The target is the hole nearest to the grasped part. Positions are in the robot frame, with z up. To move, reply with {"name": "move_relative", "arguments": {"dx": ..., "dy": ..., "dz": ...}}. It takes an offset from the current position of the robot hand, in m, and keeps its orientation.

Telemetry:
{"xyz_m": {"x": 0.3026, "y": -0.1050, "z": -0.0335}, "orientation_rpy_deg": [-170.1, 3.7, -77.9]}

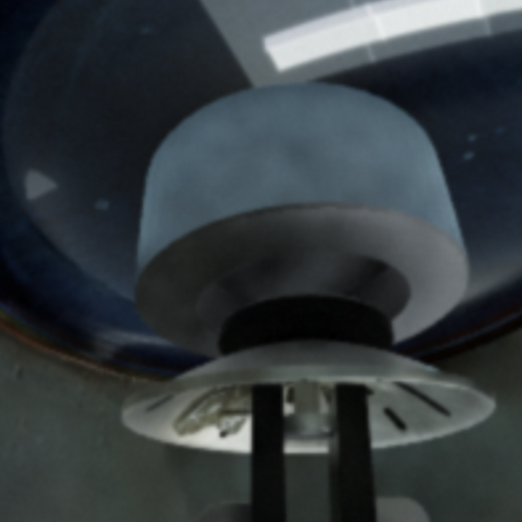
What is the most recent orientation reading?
[-170.1, 3.7, -77.9]
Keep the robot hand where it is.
{"name": "move_relative", "arguments": {"dx": 0.0000, "dy": 0.0000, "dz": 0.0000}}
